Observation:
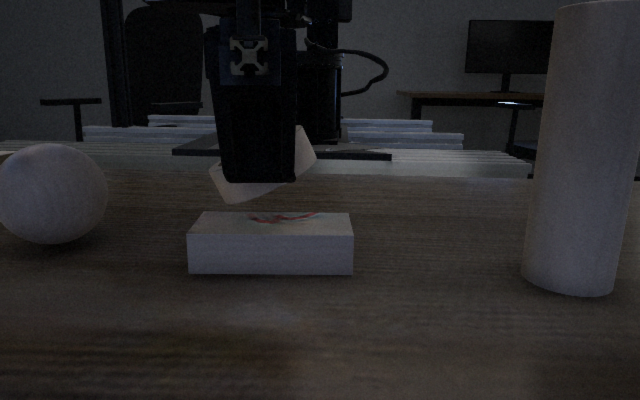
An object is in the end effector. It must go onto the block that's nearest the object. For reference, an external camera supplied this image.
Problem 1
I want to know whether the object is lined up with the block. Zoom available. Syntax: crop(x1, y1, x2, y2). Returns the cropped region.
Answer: crop(110, 30, 400, 320)
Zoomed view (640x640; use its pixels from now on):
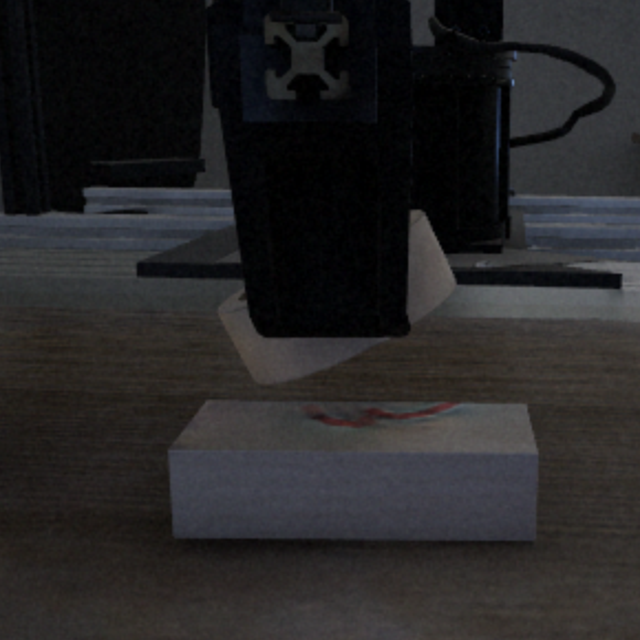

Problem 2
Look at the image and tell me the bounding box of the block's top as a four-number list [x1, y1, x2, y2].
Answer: [163, 399, 541, 453]

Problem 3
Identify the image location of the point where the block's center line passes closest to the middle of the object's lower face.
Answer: (359, 350)

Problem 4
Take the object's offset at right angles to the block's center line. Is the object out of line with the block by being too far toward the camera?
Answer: No

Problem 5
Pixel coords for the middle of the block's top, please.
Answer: (360, 424)

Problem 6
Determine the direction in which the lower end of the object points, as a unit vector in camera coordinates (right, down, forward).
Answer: [0.41, 0.87, 0.27]

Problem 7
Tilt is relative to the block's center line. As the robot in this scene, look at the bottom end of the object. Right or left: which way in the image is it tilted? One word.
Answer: right

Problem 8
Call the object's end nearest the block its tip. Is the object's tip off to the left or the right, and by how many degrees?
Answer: The right, 25°

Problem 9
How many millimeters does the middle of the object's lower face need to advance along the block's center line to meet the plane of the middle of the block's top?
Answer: 13.2 mm

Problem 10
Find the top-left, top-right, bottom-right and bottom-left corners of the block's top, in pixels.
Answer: (205, 399), (526, 402), (541, 453), (163, 450)

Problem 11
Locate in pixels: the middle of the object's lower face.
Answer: (356, 331)

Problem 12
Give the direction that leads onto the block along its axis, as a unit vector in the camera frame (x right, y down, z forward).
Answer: [-0.02, 0.97, 0.25]

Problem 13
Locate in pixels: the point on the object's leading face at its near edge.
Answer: (356, 357)
